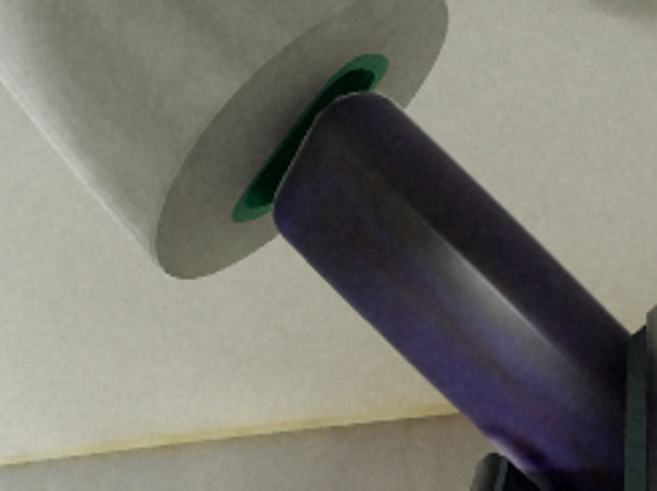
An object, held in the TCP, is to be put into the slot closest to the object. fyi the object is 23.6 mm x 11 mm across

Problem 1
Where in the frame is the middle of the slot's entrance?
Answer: (308, 140)
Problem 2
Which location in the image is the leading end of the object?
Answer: (309, 146)
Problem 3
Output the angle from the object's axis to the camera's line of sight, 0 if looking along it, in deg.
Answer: 68°
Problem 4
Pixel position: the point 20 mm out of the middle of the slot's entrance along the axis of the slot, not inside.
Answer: (409, 241)
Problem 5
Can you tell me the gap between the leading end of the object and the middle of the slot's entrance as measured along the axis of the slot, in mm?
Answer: 2.2 mm
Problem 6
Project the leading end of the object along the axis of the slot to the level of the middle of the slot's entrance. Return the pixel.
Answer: (298, 135)
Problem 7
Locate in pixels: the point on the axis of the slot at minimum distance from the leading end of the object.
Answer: (318, 150)
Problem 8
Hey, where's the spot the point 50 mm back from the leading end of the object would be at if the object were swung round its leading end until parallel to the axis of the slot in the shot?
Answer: (583, 421)
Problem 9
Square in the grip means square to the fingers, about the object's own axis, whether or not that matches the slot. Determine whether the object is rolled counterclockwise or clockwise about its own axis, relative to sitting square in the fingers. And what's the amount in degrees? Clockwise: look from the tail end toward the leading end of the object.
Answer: Counterclockwise, 10°
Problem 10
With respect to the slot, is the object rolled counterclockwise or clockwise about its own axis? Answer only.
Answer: Counterclockwise
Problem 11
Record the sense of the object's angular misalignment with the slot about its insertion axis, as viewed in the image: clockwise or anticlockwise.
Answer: anticlockwise
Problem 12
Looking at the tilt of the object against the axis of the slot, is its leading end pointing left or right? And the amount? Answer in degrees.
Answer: Left, 1°
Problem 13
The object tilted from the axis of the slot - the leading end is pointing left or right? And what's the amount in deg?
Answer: Left, 1°
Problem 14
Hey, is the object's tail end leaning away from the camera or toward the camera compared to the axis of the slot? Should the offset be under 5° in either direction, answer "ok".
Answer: ok
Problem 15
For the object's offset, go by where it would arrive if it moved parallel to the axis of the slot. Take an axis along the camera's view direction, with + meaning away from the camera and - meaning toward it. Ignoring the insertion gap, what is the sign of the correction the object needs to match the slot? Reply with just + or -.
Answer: +
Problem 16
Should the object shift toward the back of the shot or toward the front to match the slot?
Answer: Toward the back
